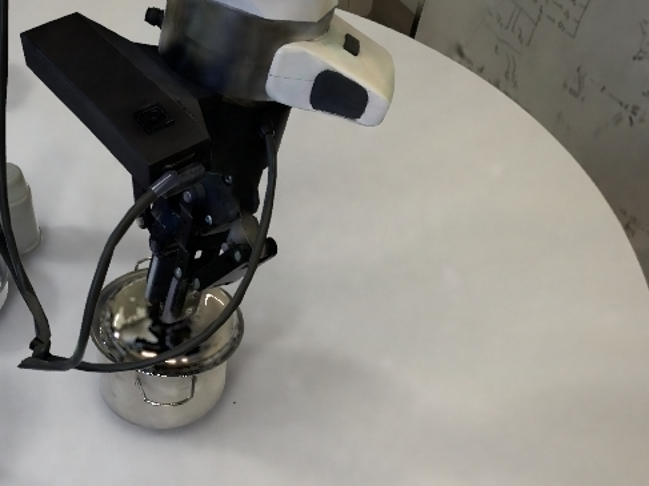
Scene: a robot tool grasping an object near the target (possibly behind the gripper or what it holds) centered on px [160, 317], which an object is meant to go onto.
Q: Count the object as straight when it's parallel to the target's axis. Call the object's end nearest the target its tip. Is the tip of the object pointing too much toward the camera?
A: Yes
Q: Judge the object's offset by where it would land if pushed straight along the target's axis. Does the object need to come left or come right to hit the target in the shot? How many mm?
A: Left, 7.5 mm
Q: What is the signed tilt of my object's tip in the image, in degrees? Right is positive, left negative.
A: -3°
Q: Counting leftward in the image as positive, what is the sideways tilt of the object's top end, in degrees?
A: -3°
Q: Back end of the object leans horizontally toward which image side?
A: Right
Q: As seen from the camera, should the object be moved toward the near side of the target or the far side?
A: far
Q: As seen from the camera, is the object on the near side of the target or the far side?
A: near
